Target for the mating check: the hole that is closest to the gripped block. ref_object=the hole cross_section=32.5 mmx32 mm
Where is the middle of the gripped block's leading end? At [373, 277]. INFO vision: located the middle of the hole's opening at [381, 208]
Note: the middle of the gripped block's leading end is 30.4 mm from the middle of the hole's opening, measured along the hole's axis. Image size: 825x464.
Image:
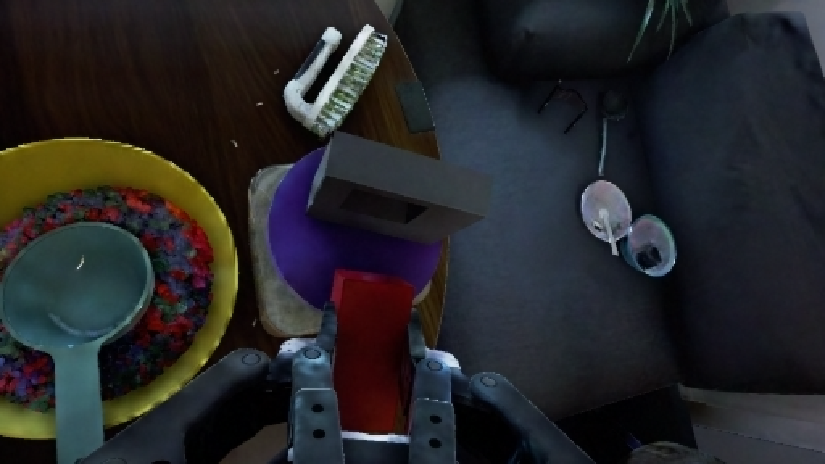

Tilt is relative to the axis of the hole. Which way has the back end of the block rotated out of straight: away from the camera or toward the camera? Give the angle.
Away from the camera, 16.2°

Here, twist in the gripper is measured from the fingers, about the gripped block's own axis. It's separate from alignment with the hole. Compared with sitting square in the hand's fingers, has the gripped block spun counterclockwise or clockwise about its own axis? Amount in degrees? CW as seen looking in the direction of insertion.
clockwise, 8.6°

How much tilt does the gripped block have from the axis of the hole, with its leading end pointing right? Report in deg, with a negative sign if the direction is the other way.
-1.3

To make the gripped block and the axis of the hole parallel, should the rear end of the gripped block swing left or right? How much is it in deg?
left, 1.3°

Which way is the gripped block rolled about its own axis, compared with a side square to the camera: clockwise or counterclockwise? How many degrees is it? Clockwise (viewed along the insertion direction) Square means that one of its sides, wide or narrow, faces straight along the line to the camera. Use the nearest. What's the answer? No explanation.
clockwise, 12.5°
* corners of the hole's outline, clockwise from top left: [353, 188], [429, 207], [405, 224], [338, 208]
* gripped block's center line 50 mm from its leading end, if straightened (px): [351, 402]
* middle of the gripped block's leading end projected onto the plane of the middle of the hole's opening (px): [385, 208]
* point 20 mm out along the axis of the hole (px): [373, 252]
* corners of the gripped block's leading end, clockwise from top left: [335, 268], [398, 276], [415, 286], [344, 278]
